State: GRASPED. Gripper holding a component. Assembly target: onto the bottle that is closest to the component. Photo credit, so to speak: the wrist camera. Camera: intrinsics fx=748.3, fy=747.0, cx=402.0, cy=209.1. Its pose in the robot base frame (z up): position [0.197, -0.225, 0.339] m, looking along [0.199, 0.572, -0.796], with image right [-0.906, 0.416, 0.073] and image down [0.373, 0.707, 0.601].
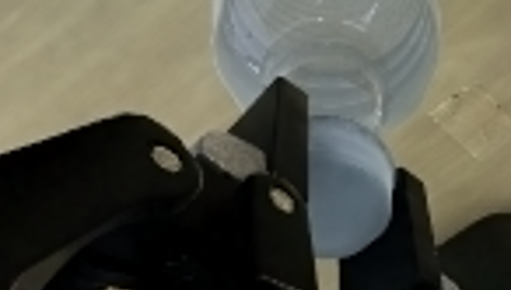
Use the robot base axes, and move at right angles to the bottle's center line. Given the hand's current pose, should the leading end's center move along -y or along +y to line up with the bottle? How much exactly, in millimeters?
0.3 mm -y

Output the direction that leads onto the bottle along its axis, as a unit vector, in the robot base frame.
[0.00, 0.00, -1.00]

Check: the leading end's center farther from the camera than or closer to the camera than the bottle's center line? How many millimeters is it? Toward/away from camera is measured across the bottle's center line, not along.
0.3 mm farther

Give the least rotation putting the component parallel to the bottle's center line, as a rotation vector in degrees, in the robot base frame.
[2, -3, 0]

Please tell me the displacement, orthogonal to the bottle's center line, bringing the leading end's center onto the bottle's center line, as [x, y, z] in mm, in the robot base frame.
[-0.1, -0.3, 0.0]

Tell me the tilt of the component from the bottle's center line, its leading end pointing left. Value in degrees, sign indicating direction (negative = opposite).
-2

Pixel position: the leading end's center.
(325, 174)

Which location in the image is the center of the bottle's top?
(326, 110)

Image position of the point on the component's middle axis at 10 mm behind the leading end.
(323, 205)

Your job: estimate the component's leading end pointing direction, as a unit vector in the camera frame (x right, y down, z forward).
[-0.03, -0.65, 0.76]

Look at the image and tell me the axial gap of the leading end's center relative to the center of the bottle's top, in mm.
26.0

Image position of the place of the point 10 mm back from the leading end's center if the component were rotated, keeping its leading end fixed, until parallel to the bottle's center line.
(325, 202)

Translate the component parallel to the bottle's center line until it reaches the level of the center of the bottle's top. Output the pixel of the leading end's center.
(326, 111)

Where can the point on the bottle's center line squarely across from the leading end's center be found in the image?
(325, 172)
